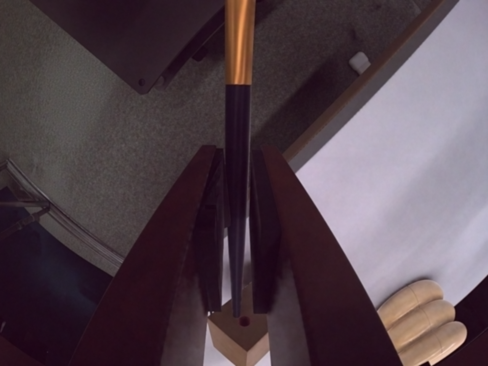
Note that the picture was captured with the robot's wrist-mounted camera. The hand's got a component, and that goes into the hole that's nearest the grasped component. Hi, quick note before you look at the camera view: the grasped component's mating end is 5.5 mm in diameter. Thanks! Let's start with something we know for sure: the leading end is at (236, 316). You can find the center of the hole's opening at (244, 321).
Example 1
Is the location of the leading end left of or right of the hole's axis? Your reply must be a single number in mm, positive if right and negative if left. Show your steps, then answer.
Leading end at (236, 316), hole at (244, 321)
Gap along the axis ≈ 12.4 mm
Pushed straight in, it lands at (236, 326)
Its miss has a component of 7.7 px left
Scale that way ≈ 1.73 px/mm
Offset = 7.7 / 1.73 = 4.5 mm
Final answer: -4.5
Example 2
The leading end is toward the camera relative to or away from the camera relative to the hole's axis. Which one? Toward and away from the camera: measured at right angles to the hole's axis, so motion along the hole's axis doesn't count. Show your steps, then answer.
Leading end at (236, 316), hole at (244, 321)
Gap along the axis ≈ 12.4 mm
Pushed straight in, it lands at (236, 326)
Its miss has a component of 5.1 px toward the camera
Scale that way ≈ 1.44 px/mm
Offset = 5.1 / 1.44 = 3.5 mm
Final answer: Toward
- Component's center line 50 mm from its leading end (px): (236, 251)
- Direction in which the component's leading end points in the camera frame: [-0.02, 0.90, 0.44]
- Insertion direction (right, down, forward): [-0.01, 0.89, 0.45]
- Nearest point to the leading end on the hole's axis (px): (244, 311)
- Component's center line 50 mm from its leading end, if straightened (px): (235, 252)
